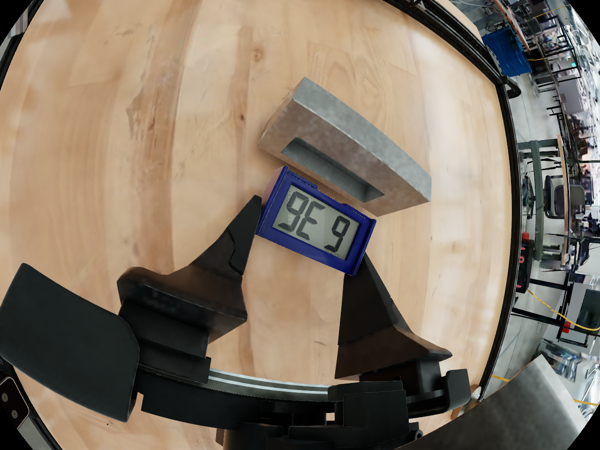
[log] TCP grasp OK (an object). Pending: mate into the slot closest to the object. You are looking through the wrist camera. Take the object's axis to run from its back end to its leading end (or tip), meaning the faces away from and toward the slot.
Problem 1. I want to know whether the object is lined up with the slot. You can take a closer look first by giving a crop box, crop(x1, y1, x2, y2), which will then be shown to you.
crop(180, 70, 410, 300)
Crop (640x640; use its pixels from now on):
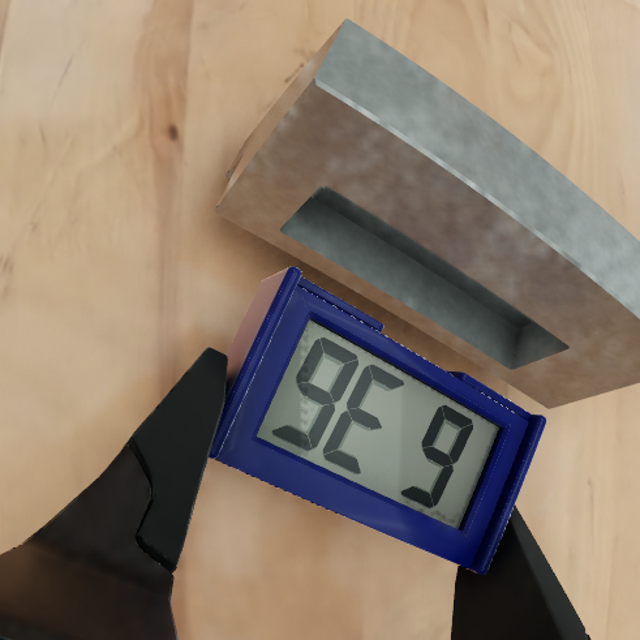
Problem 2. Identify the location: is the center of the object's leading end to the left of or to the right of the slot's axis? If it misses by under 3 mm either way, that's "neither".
neither
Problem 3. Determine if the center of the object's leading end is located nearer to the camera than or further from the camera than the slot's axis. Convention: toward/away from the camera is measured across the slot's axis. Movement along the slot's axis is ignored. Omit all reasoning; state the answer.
Nearer
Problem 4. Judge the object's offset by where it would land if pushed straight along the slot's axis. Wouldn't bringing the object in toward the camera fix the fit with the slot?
No
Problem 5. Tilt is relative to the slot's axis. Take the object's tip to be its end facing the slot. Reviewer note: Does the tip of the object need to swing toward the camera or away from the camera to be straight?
The tip needs to swing 13.4° away from the camera.
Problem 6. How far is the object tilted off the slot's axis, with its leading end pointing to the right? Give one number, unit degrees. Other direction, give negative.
7.1
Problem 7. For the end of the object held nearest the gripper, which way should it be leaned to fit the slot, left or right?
right
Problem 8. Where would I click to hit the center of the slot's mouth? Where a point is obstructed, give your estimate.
[431, 288]
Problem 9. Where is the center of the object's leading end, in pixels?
[413, 349]
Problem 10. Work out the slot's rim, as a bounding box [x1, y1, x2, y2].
[278, 184, 571, 370]
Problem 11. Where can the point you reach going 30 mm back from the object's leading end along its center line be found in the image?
[350, 494]
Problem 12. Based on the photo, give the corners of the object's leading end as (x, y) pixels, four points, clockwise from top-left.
[261, 278], [292, 263], [550, 418], [499, 414]
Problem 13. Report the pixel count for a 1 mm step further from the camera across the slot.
2.7
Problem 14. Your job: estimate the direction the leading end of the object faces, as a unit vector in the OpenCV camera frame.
[0.40, -0.91, 0.11]
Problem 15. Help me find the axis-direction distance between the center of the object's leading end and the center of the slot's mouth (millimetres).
16.0 mm
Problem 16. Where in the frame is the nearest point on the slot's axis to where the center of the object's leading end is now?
[413, 354]
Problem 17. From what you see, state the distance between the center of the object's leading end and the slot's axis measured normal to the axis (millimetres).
1.8 mm
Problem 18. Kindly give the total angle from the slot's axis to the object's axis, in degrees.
15.2°
